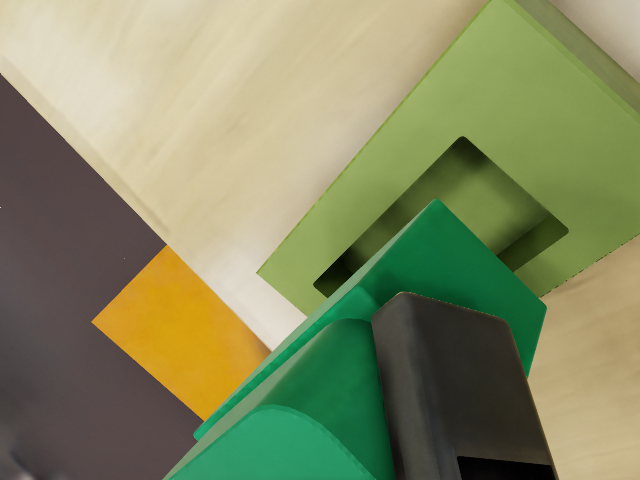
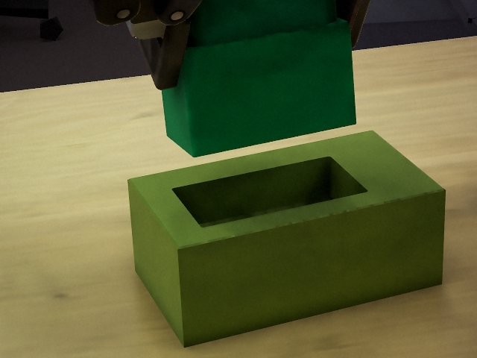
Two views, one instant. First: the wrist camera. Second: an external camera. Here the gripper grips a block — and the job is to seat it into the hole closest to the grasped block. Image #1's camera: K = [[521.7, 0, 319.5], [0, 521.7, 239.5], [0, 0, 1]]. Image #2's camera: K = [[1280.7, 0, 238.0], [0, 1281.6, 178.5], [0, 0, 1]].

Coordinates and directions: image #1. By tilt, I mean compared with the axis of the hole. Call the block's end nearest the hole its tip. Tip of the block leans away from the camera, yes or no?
Yes

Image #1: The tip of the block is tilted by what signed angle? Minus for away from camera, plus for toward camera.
-3°

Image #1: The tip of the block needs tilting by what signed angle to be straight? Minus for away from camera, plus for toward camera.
+3°

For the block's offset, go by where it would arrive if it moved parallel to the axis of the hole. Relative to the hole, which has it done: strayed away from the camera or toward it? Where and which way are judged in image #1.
away

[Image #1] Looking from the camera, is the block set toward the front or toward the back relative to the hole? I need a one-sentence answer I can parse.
It is set toward the back.

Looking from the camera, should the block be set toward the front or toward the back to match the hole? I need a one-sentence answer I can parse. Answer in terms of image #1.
It should be set toward the front.

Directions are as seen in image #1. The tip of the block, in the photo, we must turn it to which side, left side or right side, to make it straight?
left

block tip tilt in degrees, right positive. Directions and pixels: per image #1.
7

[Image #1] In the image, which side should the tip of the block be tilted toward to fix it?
Left
